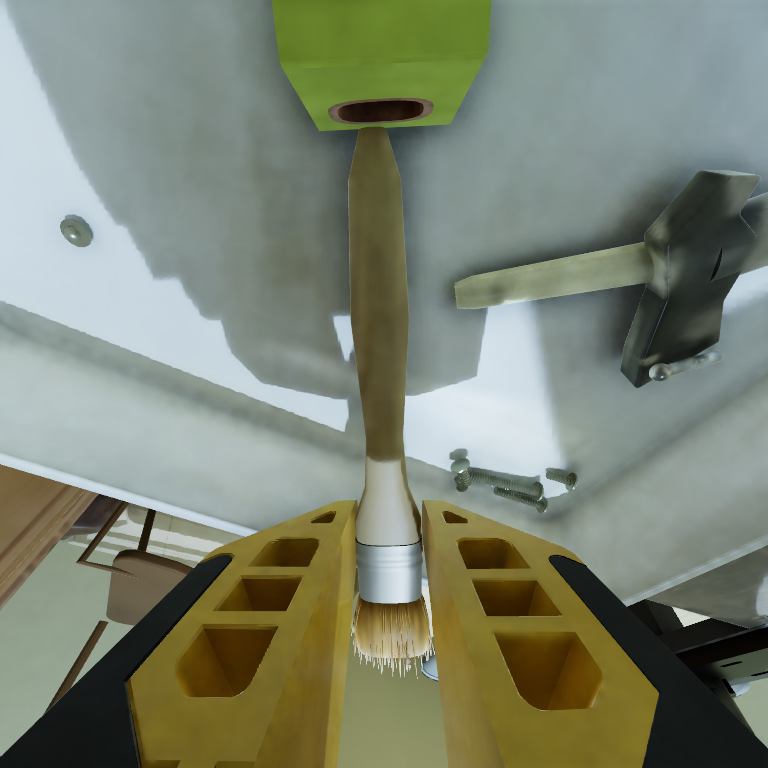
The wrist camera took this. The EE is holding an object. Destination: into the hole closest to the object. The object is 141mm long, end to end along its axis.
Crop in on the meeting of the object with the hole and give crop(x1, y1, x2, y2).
crop(210, 90, 550, 430)
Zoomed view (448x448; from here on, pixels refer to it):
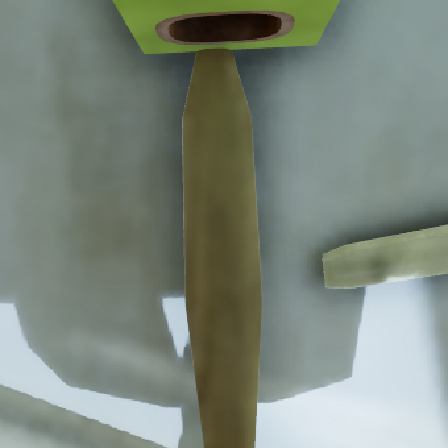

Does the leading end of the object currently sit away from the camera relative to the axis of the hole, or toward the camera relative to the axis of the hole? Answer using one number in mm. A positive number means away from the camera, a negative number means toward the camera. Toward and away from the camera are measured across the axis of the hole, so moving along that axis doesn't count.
3

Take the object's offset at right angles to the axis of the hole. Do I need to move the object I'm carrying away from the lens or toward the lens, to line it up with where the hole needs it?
I need to move it toward the lens.

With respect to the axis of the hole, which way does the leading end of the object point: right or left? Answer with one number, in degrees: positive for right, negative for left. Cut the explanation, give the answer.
0

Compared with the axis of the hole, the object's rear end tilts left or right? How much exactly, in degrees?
0°

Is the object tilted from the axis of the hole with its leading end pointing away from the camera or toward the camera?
away

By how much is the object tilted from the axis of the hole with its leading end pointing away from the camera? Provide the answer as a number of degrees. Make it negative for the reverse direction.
4

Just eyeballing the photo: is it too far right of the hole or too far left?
It's too far left.

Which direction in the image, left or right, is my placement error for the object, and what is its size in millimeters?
Left, 2 mm
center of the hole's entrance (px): x=224, y=29
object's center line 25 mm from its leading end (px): x=221, y=244
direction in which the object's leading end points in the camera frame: [-0.04, -0.95, -0.32]
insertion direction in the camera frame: [-0.04, -0.92, -0.39]
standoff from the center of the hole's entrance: 2 mm
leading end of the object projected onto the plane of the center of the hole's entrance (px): x=213, y=36
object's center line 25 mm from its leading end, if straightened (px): x=222, y=244
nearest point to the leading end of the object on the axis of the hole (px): x=225, y=47
